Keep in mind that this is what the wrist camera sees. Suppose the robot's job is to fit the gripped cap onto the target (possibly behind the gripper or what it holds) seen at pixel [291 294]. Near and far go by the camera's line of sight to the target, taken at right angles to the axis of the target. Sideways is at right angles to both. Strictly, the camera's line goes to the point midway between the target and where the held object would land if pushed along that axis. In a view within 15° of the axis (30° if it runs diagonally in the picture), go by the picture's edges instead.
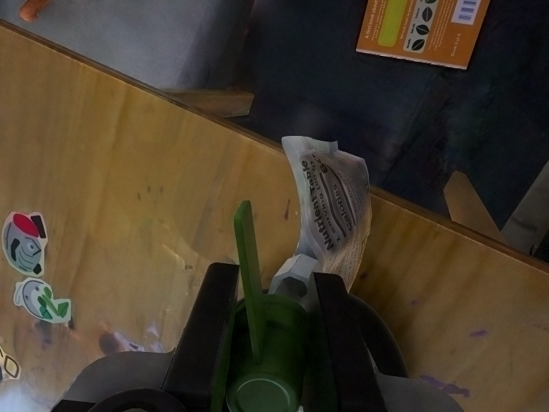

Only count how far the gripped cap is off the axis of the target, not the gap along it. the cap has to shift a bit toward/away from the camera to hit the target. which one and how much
toward, 2.2 mm

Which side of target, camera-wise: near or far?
Far.

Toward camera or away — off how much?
2.2 mm away from the camera.

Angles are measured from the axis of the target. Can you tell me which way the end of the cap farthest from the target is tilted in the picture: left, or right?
Right

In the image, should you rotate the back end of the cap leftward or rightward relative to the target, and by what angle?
Leftward, 13°
